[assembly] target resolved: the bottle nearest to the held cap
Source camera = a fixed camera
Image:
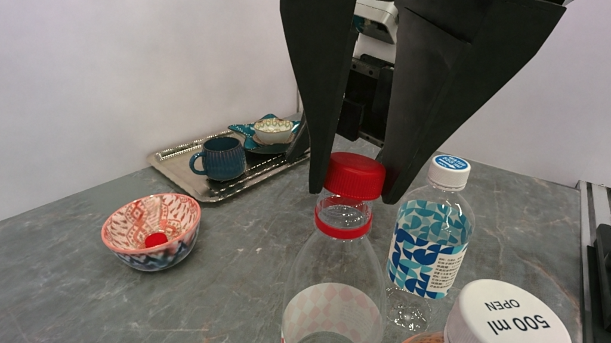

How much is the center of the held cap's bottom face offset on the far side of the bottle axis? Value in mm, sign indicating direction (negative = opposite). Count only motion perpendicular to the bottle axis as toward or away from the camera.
-1.2

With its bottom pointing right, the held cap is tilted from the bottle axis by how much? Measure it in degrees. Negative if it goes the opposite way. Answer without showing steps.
-7

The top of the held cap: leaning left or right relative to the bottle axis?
Right

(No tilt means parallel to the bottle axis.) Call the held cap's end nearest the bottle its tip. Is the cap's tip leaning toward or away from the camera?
It's leaning toward the camera.

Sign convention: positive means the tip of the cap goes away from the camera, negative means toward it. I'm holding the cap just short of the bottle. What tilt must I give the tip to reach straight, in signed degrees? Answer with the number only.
11
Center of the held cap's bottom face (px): [349, 186]
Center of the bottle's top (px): [345, 191]
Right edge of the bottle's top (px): [371, 194]
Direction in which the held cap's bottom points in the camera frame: [-0.17, 0.92, 0.35]
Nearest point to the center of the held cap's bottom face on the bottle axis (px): [345, 184]
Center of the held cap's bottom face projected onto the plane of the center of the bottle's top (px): [348, 193]
